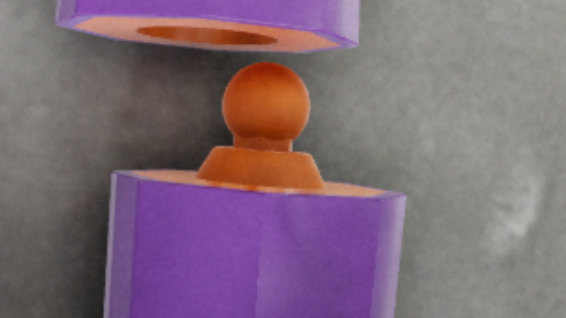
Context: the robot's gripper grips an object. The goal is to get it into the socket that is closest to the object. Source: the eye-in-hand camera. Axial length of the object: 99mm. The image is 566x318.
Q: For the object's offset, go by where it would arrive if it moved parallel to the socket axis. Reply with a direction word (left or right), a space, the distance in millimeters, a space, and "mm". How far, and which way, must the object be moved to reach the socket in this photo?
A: left 7.9 mm

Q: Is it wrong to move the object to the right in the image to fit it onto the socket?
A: Yes

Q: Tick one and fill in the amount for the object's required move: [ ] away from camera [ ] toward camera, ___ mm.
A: Toward camera, 4.1 mm
